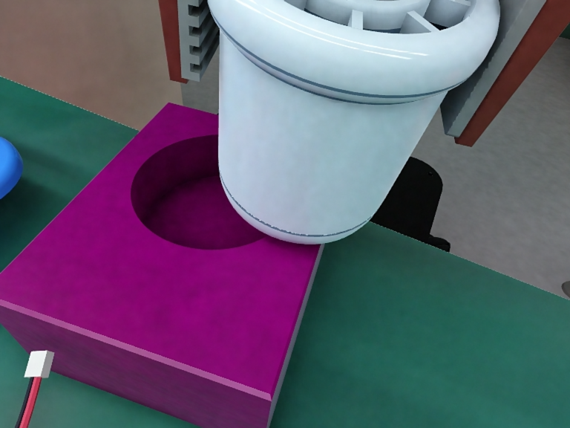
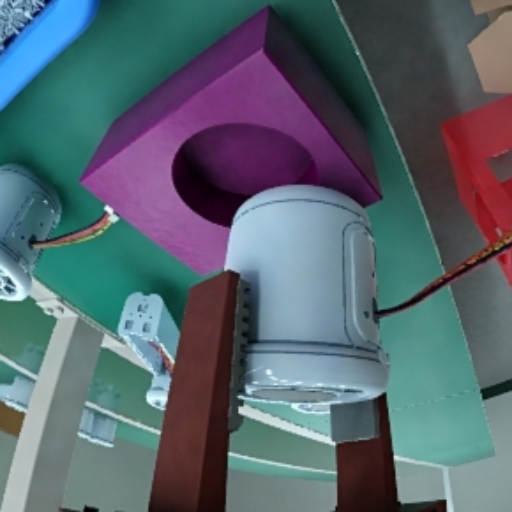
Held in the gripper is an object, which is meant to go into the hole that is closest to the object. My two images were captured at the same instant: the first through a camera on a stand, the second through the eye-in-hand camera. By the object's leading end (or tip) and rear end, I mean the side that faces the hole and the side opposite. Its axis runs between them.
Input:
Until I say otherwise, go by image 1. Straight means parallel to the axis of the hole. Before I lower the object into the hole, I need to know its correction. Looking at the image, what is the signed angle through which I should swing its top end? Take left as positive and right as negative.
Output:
3.2°
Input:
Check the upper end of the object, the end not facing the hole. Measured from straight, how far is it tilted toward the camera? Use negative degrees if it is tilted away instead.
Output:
8.3°
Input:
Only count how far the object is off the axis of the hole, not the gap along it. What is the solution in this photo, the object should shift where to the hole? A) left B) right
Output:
A
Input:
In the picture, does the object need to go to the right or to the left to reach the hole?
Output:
It needs to go to the left.
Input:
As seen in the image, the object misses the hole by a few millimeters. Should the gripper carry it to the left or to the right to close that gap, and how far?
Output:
To the left, 26.1 mm
